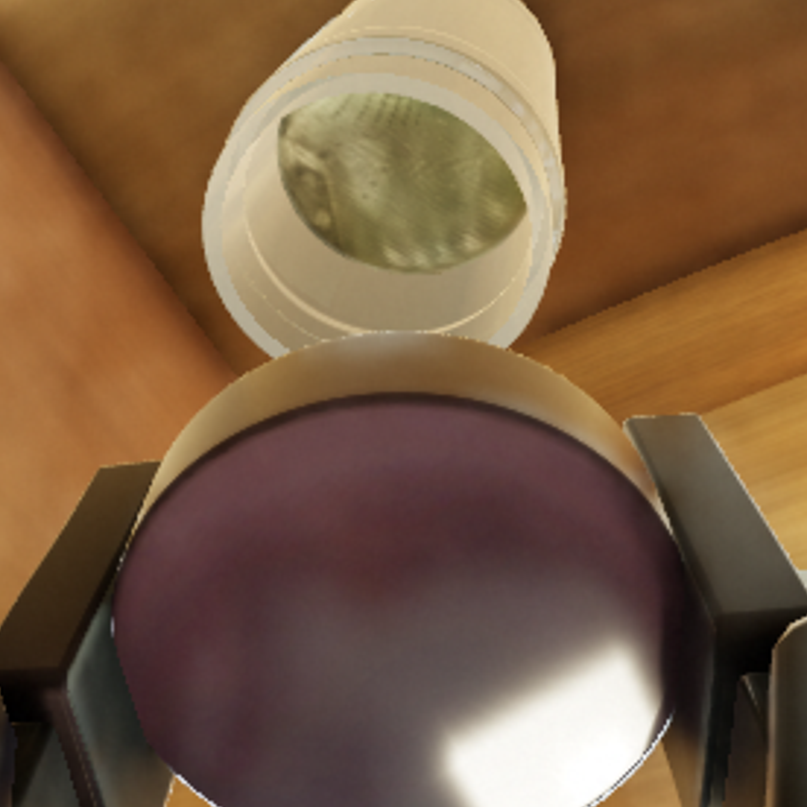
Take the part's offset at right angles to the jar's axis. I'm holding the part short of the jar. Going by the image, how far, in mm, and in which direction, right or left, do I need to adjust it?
9.9 mm, left
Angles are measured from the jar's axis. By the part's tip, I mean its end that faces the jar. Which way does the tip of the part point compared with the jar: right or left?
Left
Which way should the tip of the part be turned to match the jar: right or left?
Right
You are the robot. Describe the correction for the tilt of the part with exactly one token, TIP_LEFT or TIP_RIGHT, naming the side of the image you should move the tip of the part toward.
TIP_RIGHT
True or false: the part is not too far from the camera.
False
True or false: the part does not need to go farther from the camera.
True
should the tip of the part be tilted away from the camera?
no
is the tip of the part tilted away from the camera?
yes
